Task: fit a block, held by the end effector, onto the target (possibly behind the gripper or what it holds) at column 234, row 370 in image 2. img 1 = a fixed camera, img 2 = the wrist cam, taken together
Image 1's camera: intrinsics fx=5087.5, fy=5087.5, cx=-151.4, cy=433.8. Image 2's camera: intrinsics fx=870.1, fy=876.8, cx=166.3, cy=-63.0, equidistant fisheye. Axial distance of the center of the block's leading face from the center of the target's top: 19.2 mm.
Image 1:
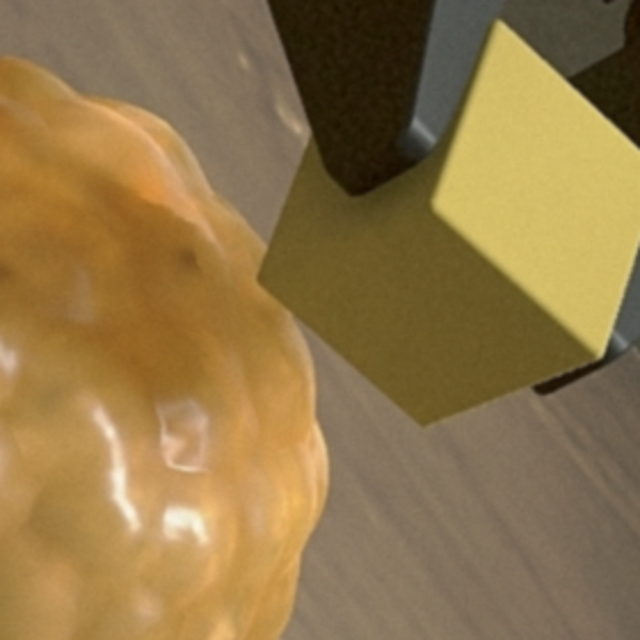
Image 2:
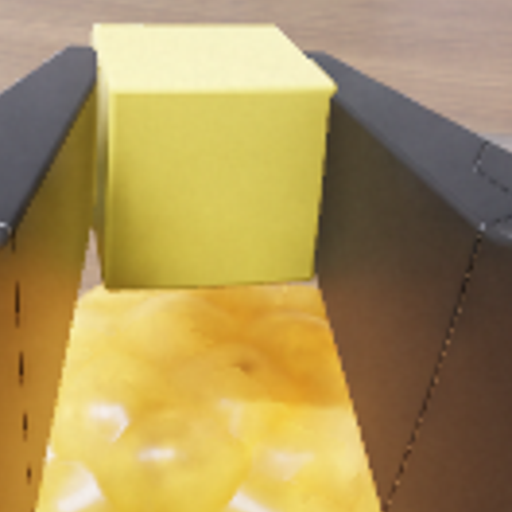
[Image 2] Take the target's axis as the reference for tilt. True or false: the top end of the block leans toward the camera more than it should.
False

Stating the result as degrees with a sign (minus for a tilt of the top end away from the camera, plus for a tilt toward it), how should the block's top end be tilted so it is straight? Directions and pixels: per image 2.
+7.4°

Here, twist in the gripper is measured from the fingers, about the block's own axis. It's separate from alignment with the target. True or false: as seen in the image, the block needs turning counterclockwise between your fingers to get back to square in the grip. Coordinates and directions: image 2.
False

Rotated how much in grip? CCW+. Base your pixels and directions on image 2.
+6.0°

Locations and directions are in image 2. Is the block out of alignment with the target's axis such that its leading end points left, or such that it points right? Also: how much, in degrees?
right, 1.3°

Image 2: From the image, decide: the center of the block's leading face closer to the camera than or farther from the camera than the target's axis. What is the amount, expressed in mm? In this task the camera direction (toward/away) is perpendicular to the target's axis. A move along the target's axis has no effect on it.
farther, 3.2 mm

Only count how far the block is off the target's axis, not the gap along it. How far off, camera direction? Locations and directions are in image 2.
3.2 mm too far from the camera.

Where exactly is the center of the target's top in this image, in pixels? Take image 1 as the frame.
(201, 265)

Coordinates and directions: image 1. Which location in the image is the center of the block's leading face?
(372, 264)

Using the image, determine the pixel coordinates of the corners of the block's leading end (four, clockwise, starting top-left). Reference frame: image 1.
(322, 97), (487, 246), (422, 432), (251, 282)

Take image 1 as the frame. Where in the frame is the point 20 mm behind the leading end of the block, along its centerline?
(517, 201)

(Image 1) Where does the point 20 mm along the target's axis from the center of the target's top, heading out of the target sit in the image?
(345, 187)

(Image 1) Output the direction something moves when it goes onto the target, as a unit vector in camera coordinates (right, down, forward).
[-0.66, 0.36, 0.65]

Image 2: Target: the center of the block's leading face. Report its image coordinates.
(192, 238)

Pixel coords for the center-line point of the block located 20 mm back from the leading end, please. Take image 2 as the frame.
(202, 89)

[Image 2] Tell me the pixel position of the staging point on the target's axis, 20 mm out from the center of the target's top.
(250, 255)

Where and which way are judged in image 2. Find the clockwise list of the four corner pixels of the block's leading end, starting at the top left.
(87, 197), (262, 193), (315, 283), (103, 294)

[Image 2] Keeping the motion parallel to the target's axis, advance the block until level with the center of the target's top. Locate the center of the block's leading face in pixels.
(182, 348)

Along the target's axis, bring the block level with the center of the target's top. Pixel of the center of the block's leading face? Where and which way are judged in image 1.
(233, 337)
